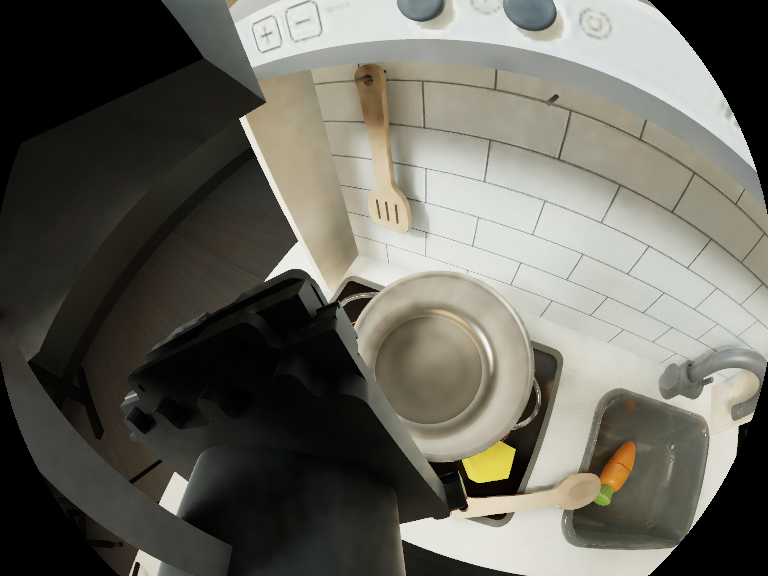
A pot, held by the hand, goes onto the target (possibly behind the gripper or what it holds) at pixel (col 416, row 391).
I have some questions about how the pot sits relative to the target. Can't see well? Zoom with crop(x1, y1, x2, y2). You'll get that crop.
crop(200, 126, 650, 576)
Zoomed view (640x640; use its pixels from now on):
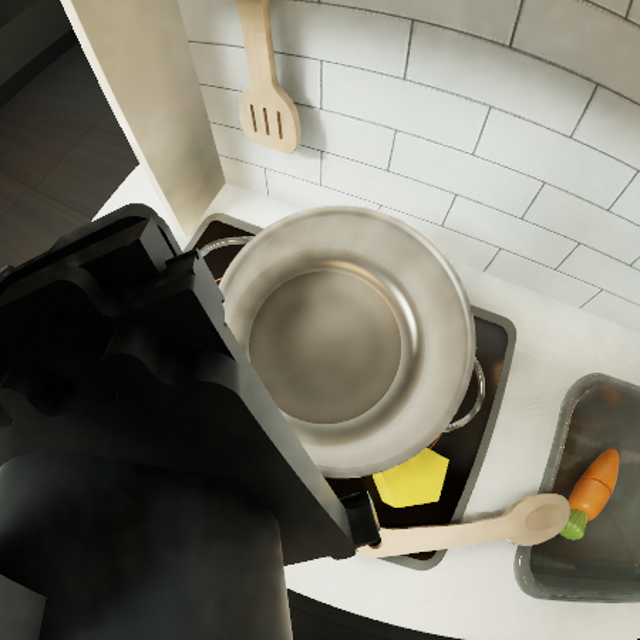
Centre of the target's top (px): [308, 377]
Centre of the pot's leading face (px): [328, 346]
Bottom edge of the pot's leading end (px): [328, 435]
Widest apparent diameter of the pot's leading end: 176 px
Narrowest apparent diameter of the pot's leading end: 174 px
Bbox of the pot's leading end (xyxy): [236, 260, 411, 435]
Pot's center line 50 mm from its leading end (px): [352, 336]
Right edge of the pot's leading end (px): [410, 339]
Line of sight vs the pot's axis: 13°
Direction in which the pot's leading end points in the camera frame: [-0.04, 0.37, 0.93]
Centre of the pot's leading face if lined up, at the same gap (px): [307, 355]
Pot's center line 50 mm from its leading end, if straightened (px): [332, 313]
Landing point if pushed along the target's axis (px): [324, 369]

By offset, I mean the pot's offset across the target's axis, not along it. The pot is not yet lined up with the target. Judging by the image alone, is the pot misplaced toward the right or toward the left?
Toward the right

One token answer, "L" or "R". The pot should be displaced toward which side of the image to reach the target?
L

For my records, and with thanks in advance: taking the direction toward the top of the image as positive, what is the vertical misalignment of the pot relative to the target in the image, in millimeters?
+5 mm

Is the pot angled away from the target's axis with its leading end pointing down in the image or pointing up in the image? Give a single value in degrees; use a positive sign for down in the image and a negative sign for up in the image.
-13

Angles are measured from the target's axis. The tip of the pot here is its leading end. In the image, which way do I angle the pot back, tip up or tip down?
Tip down

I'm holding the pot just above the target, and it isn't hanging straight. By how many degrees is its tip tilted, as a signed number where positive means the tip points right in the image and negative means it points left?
-9°

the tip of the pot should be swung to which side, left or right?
right
